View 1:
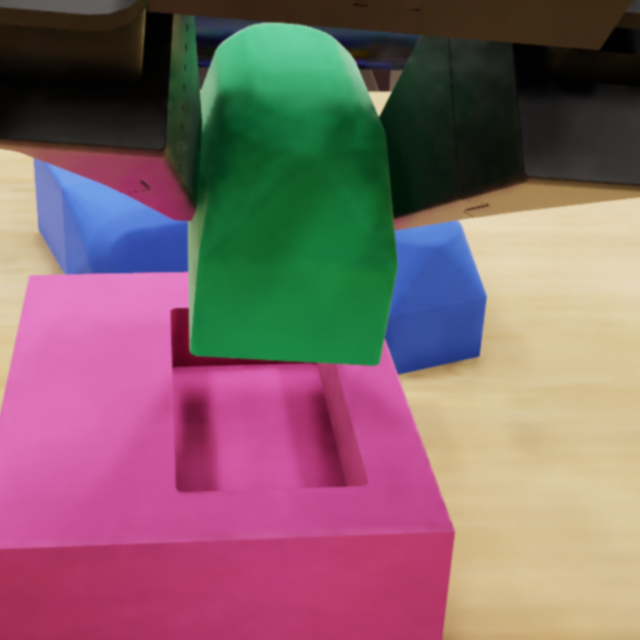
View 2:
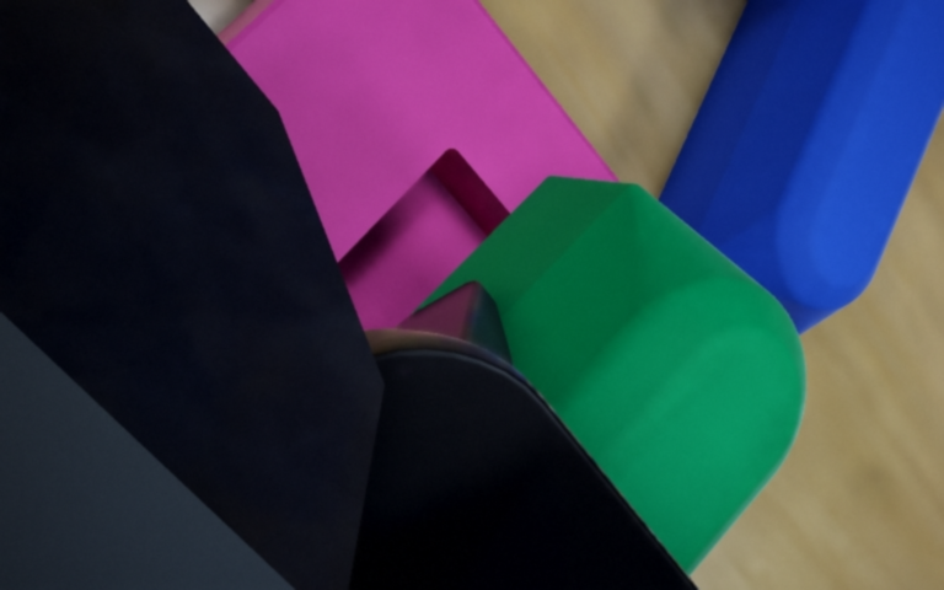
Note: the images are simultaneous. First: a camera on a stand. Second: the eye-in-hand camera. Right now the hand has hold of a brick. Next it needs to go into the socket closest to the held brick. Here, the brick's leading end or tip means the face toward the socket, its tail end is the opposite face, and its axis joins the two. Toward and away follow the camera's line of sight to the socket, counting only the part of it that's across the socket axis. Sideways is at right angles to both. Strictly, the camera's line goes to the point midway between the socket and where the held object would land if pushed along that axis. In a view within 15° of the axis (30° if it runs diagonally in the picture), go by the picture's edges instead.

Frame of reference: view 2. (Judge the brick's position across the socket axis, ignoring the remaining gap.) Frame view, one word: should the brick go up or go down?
up
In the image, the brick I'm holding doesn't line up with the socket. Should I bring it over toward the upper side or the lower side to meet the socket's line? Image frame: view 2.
upper
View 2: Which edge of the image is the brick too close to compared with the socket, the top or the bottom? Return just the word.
bottom
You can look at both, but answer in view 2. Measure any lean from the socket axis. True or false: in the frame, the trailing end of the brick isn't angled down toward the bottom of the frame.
False
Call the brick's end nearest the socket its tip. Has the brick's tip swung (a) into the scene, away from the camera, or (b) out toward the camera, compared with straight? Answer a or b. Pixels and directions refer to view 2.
b
